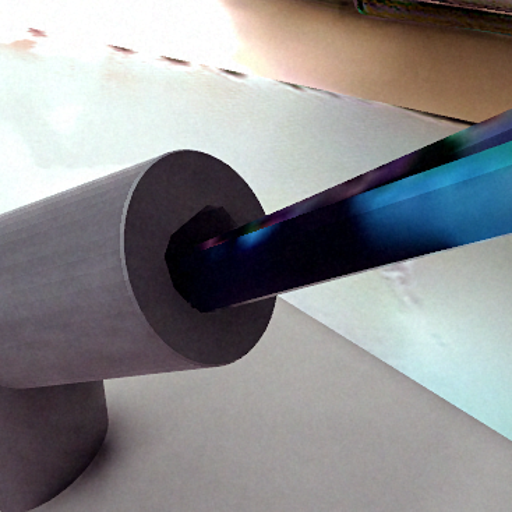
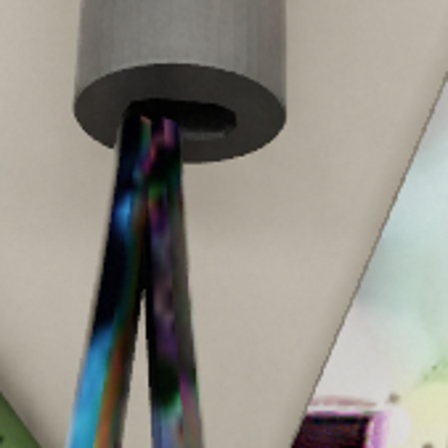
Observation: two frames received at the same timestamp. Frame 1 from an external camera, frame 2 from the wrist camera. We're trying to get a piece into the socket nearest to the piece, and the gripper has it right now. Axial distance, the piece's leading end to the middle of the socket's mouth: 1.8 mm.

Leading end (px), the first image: (204, 279)
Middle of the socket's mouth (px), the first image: (208, 255)
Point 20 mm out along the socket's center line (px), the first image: (296, 234)
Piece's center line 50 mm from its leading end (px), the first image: (455, 189)
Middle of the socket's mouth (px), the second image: (180, 120)
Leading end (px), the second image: (149, 132)
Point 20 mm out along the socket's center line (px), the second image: (176, 224)
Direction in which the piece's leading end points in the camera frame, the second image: [0.01, -0.94, 0.33]
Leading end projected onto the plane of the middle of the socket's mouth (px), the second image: (150, 122)
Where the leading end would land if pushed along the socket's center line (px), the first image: (196, 280)
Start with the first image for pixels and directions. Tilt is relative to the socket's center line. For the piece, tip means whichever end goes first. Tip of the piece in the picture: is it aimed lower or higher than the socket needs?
lower
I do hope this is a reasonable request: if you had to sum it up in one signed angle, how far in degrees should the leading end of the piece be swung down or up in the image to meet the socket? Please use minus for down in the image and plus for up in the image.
+5°
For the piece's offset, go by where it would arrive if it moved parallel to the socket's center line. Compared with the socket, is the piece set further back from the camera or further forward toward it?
Further forward
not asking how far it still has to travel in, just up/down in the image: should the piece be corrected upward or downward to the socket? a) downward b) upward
b
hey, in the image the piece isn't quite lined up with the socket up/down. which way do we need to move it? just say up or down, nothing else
up
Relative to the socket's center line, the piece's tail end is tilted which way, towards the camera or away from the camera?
Towards
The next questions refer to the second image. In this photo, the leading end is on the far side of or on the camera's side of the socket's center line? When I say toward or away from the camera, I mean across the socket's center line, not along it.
Far side
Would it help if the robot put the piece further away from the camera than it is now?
No
